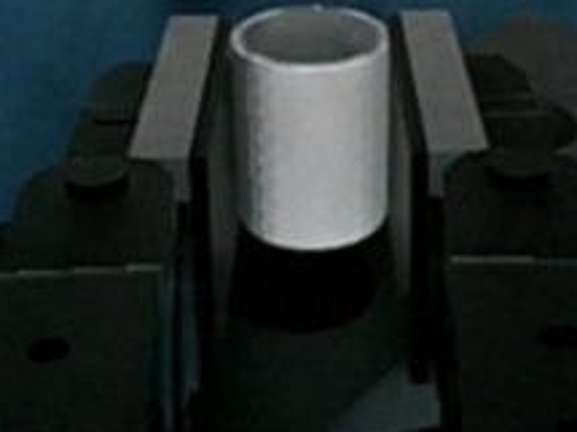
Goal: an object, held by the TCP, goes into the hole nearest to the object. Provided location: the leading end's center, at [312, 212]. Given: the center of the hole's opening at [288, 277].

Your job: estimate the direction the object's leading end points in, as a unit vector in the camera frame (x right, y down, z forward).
[0.01, 0.95, 0.32]

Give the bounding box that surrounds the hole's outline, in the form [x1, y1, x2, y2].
[199, 228, 376, 331]

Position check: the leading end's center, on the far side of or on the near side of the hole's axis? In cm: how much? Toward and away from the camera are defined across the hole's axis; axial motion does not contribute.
Near side, 0.3 cm

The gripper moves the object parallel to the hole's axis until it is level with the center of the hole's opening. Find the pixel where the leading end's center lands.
[301, 294]

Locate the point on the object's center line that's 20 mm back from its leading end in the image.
[310, 39]

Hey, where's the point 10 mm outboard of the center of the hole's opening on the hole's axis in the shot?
[298, 198]

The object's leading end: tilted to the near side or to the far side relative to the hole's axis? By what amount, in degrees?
Near side, 1°

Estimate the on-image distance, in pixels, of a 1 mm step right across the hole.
9.0

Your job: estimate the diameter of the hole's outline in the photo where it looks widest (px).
178 px

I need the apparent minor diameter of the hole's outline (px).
101 px

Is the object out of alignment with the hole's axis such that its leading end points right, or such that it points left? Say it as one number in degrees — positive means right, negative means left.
7

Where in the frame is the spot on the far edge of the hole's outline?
[295, 229]

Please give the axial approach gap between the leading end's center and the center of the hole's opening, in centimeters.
1.0 cm
